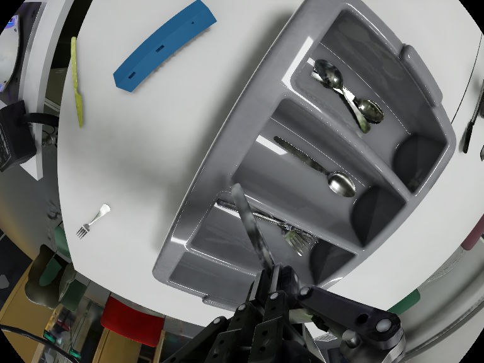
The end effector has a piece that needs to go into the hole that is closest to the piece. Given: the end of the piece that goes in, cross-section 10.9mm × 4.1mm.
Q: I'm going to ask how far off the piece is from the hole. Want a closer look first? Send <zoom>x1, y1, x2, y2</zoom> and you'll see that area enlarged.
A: <zoom>80, 20, 310, 250</zoom>
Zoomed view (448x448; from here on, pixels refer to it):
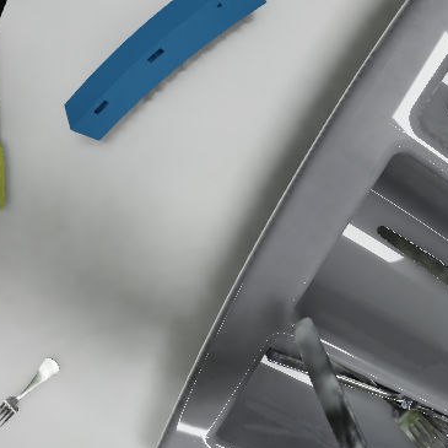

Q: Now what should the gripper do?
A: Swing the piece's tail end 4.7 degrees right and 19.9 degrees away from the camera, pivoting on its leading end. Move the piece 0.5 mm left. Then guide it straight in.

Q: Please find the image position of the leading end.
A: (300, 322)

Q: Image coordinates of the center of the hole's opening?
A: (155, 55)

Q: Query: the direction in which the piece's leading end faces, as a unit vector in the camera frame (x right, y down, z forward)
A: [-0.39, -0.83, 0.41]

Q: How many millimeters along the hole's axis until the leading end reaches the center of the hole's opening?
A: 191.8 mm

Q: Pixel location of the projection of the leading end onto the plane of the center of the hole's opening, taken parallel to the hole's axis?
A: (156, 54)

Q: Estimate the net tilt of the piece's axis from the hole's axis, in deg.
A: 20.4 degrees
